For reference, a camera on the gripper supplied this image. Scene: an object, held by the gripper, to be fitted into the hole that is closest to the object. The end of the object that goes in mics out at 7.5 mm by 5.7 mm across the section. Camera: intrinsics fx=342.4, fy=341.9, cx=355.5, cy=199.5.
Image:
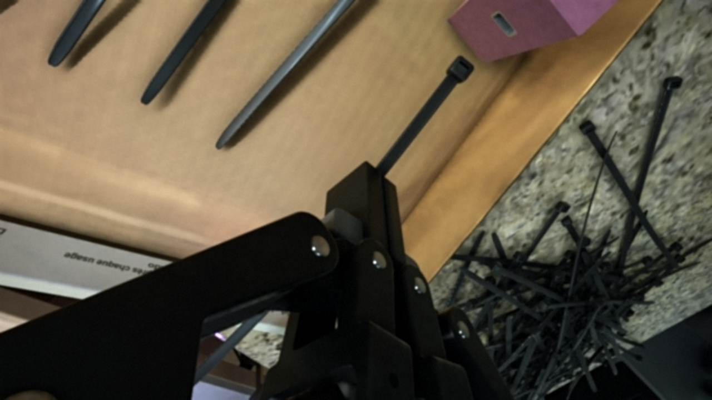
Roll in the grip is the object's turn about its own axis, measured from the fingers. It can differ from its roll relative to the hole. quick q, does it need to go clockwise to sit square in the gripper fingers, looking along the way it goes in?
yes
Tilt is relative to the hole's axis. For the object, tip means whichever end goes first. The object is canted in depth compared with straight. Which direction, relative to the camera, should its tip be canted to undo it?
Toward the camera
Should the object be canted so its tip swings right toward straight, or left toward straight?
Right
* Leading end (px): [466, 61]
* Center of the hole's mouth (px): [503, 24]
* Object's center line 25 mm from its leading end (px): [417, 118]
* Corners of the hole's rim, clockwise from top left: [492, 17], [499, 12], [516, 32], [507, 35]
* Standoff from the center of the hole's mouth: 17 mm
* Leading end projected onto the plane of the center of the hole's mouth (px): [505, 22]
